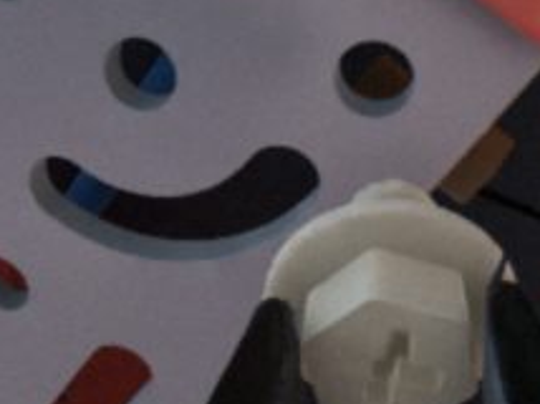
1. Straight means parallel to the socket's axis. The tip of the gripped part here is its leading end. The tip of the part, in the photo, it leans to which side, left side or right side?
left

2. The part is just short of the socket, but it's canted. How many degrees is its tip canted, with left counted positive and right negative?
+4°

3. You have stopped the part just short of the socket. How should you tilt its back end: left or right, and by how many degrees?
Left, 4°

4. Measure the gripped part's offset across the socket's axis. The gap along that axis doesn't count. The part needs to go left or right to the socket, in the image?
Left

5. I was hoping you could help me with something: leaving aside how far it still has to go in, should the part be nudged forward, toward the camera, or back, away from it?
forward

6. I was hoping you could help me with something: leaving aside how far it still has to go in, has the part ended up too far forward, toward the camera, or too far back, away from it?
back

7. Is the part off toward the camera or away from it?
away
